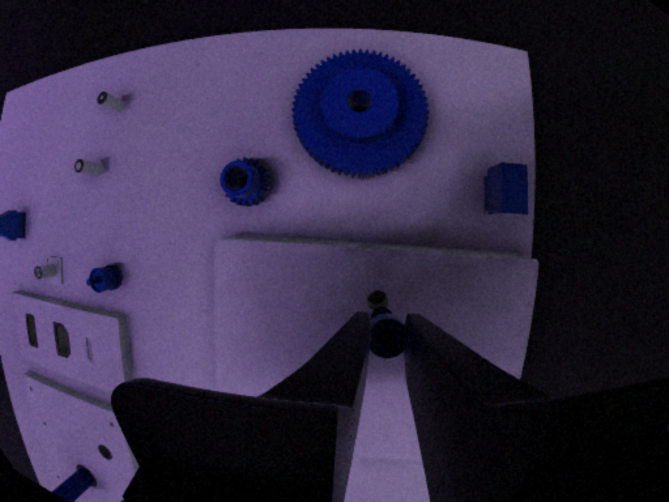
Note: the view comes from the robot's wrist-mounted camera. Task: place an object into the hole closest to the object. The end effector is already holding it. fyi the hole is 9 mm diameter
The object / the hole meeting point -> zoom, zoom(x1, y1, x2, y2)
zoom(310, 250, 450, 390)
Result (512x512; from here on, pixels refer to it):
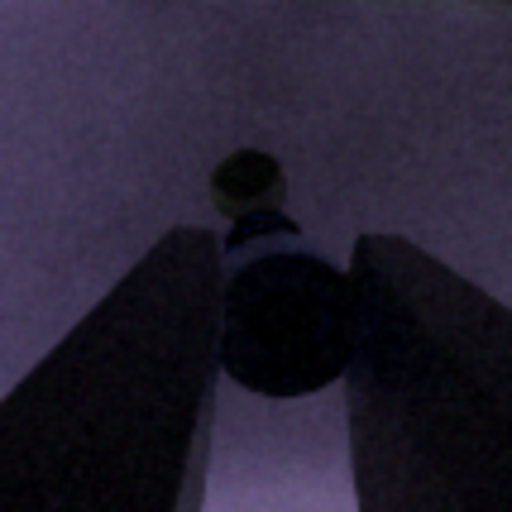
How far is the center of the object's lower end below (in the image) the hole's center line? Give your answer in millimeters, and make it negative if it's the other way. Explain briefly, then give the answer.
Leading end at [264, 246], hole at [248, 187]
Gap along the axis ≈ 17.4 mm
Pushed straight in, it lands at [256, 208]
Its miss has a component of 21.5 px down in the image
Scale that way ≈ 8.28 px/mm
Offset = 21.5 / 8.28 = 2.6 mm
So: 2.6
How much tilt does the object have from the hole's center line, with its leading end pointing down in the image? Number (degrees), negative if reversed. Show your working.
Leading end at [264, 246]
20 mm back along its center line: [276, 300]
If it were straight, that would be at [275, 302]
The difference has a component of 1.9 px up in the image
At about 10.66 px/mm, that's 1.9 / 10.66 = 0.2 mm
Its back end leans asin(0.2 / 20) = 1° that way, so its leading end points down in the image
So: 1
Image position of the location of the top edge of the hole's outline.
[249, 149]
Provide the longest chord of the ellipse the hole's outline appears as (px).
77 px
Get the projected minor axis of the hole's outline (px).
74 px
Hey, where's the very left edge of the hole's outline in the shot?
[210, 187]
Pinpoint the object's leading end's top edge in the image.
[265, 207]
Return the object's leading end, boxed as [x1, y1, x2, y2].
[224, 207, 303, 283]
